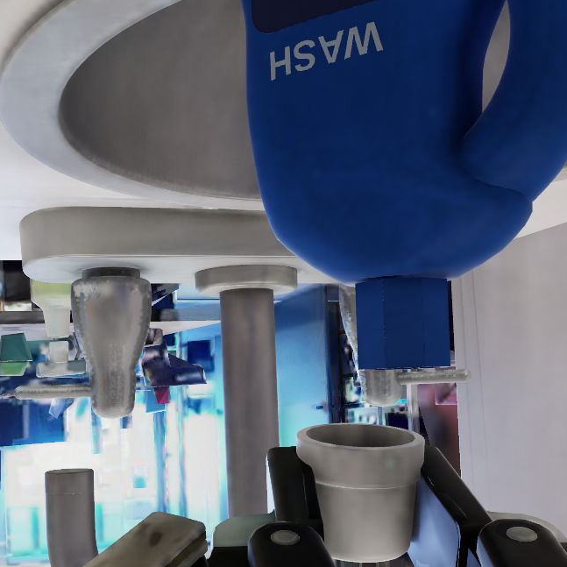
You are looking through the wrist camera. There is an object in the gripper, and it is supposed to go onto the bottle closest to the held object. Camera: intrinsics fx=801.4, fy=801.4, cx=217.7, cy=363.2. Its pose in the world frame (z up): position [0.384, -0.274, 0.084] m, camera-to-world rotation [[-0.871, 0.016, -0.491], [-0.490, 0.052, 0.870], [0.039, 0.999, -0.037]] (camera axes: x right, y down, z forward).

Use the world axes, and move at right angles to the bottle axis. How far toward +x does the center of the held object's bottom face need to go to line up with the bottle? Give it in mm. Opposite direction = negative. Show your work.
Move to the right ≈ 9.4 mm, along [-0.76, -0.65, 0.00]
Move further from the camera ≈ 11.3 mm, along [-0.65, 0.76, 0.00]
x: 9.4 × -0.76 + 11.3 × -0.65 = -14.5 mm
Answer: -14.5
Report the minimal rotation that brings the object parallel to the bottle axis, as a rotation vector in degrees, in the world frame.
[9, 2, 0]
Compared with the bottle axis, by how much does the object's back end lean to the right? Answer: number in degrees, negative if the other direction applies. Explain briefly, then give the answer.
Leading end at [359, 434]
20 mm back along its center line: [356, 531]
If it were straight, that would be at [364, 535]
The difference has a component of 7.9 px to the left
At about 5.01 px/mm, that's 7.9 / 5.01 = 1.6 mm
Its back end leans asin(1.6 / 20) = 5° that way, so its leading end points to the right
Answer: -5
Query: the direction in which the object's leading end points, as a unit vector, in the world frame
[0.04, -0.16, -0.99]
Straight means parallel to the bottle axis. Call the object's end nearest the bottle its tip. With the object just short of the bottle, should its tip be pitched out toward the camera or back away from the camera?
Back away from the camera
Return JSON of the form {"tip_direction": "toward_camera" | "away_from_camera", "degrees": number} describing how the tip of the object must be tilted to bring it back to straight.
{"tip_direction": "away_from_camera", "degrees": 9}
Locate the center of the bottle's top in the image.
[403, 368]
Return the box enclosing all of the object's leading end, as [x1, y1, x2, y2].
[296, 422, 424, 449]
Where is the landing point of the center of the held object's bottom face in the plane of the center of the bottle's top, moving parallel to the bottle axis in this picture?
[356, 369]
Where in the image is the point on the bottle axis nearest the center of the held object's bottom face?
[406, 430]
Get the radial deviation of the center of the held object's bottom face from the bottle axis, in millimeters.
14.8 mm
